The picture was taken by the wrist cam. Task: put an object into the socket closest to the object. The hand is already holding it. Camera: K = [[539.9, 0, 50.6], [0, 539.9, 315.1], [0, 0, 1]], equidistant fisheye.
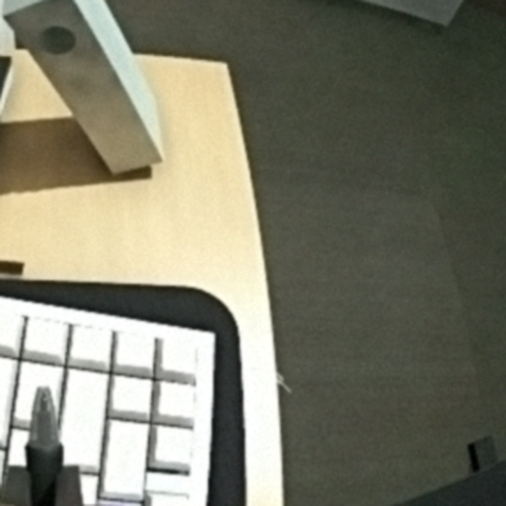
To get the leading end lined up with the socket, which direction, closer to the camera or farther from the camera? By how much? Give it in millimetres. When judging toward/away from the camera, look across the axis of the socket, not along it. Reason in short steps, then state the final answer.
Leading end at (43, 387), socket at (56, 40)
Gap along the axis ≈ 148.5 mm
Pushed straight in, it lands at (51, 40)
Its miss has a component of 0.2 px closer to the camera
Scale that way ≈ 1.75 px/mm
Offset = 0.2 / 1.75 = 0.1 mm
So: 0.1 mm farther
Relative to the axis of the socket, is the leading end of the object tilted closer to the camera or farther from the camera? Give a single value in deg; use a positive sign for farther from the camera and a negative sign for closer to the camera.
-25
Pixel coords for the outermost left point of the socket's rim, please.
(37, 40)
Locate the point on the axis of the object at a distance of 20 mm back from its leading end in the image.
(44, 453)
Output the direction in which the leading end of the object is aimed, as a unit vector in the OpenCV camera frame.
[-0.01, -1.00, -0.05]
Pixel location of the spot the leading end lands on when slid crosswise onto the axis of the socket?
(52, 387)
